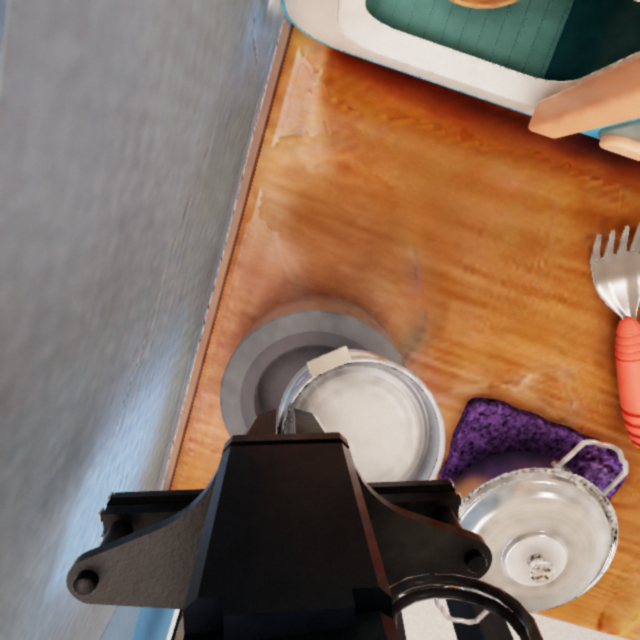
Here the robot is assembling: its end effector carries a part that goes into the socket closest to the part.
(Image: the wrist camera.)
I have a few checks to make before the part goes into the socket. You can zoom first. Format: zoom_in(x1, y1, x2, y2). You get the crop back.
zoom_in(210, 220, 520, 530)
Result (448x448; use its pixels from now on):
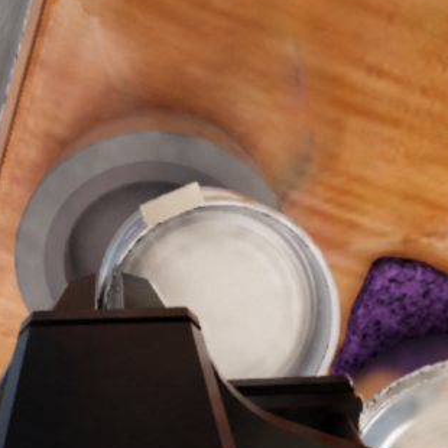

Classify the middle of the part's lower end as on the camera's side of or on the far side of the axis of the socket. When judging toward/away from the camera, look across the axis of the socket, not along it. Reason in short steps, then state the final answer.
Leading end at (202, 290), socket at (153, 265)
Gap along the axis ≈ 37.6 mm
Pushed straight in, it lands at (197, 241)
Its miss has a component of 23.5 px towards the camera
Scale that way ≈ 2.45 px/mm
Offset = 23.5 / 2.45 = 9.6 mm
=> Camera's side

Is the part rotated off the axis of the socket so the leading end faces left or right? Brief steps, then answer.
Leading end at (202, 290)
30 mm back along its center line: (219, 318)
If it were straight, that would be at (207, 344)
The difference has a component of 11.7 px right
At about 3.7 px/mm, that's 11.7 / 3.7 = 3.2 mm
Its rear end leans asin(3.2 / 30) = 6° that way, so its leading end points left
=> Left

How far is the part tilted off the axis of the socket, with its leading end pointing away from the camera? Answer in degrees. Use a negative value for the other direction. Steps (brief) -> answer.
Leading end at (202, 290)
30 mm back along its center line: (219, 318)
If it were straight, that would be at (207, 344)
The difference has a component of 23.7 px towards the camera
At about 3.27 px/mm, that's 23.7 / 3.27 = 7.2 mm
Its rear end leans asin(7.2 / 30) = 14° that way, so its leading end points away from the camera
=> 14

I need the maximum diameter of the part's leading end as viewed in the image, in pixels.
209 px

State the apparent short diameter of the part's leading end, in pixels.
203 px

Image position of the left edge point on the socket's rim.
(63, 267)

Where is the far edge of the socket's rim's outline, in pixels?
(155, 344)

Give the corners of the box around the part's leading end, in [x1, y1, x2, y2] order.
[98, 187, 303, 392]

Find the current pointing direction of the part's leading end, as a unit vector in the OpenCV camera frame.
[-0.08, -0.02, 1.00]

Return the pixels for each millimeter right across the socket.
2.7
